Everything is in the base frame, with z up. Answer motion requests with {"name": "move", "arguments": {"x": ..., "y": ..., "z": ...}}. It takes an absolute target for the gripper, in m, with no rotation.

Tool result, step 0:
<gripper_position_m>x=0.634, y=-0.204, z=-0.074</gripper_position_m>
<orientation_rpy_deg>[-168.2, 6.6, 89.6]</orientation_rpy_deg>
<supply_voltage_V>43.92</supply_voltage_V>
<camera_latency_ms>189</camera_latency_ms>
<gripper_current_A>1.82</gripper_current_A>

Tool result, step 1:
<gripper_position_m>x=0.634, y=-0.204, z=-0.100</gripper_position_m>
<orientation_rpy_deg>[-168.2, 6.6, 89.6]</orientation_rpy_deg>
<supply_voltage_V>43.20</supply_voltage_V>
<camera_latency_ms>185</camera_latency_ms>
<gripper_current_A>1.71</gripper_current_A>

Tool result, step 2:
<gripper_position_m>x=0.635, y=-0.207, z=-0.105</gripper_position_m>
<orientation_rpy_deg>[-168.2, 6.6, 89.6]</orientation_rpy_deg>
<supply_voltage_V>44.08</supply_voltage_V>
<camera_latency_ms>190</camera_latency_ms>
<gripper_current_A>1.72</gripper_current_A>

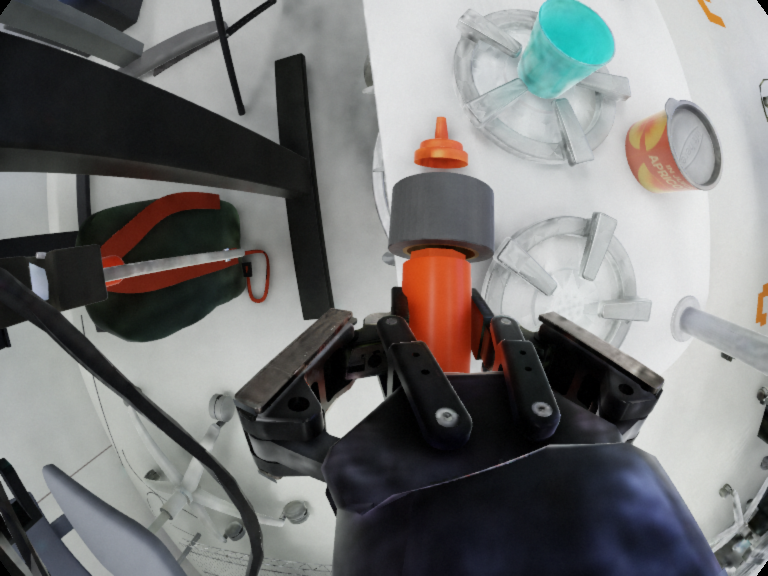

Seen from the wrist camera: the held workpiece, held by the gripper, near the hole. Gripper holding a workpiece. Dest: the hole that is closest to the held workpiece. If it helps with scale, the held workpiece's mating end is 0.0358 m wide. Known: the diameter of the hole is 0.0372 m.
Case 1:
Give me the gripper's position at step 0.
x=0.634, y=-0.204, z=-0.074
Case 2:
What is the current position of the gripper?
x=0.635, y=-0.207, z=-0.105
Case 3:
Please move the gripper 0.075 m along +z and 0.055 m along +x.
{"name": "move", "arguments": {"x": 0.690, "y": -0.207, "z": -0.030}}
